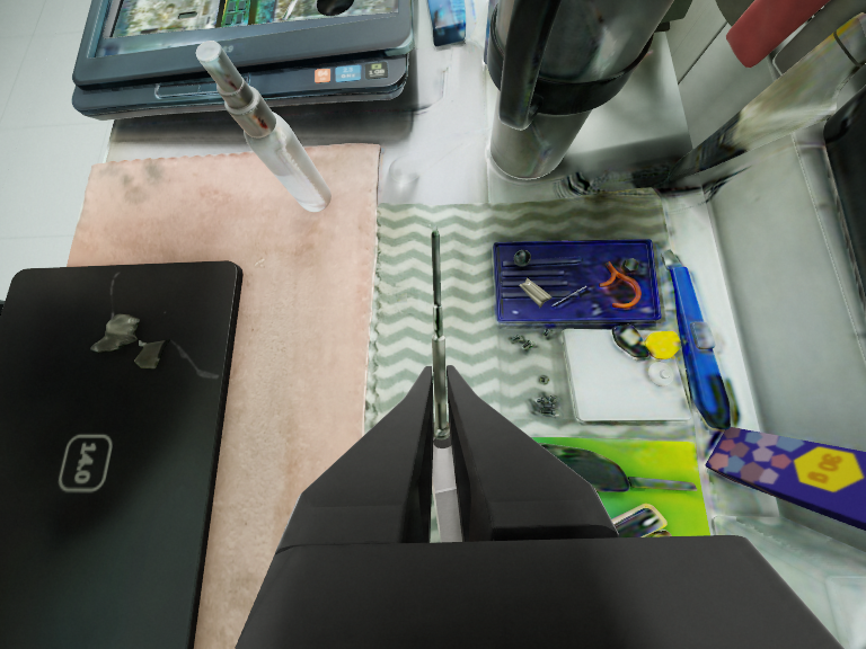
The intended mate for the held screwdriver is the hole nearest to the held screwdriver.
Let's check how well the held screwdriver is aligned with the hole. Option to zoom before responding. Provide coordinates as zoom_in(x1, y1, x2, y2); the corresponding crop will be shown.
zoom_in(380, 360, 510, 490)
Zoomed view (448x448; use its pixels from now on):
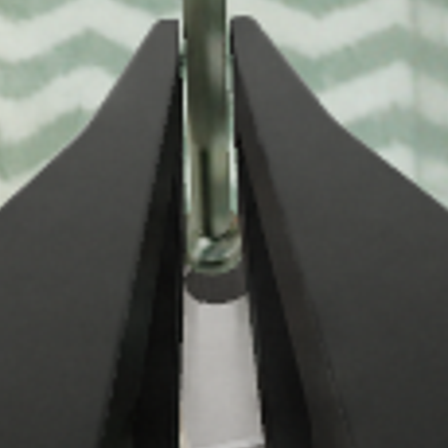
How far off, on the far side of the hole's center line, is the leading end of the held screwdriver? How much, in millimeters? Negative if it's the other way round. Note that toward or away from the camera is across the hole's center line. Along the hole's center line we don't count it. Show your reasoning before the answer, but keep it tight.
Leading end at x=212, y=249, hole at x=219, y=280
Gap along the axis ≈ 8.4 mm
Pushed straight in, it lands at x=218, y=297
Its miss has a component of 17.3 px towards the camera
Scale that way ≈ 4.18 px/mm
Offset = 17.3 / 4.18 = 4.1 mm
So: -4.1
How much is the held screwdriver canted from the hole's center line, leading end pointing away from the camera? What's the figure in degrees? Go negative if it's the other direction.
18
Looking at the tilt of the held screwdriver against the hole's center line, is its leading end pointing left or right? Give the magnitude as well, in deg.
Left, 4°
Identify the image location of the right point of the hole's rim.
x=255, y=275
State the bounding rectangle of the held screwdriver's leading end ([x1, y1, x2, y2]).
[178, 221, 245, 278]
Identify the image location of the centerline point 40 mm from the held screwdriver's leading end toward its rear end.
x=205, y=45
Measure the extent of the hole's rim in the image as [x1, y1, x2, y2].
[183, 257, 255, 304]
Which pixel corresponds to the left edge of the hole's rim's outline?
x=183, y=284
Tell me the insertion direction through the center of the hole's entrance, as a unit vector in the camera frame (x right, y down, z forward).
[0.12, 0.97, 0.19]
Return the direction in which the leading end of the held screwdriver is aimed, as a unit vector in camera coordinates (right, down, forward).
[0.04, 0.87, 0.49]
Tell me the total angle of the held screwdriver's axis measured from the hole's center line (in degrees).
19°
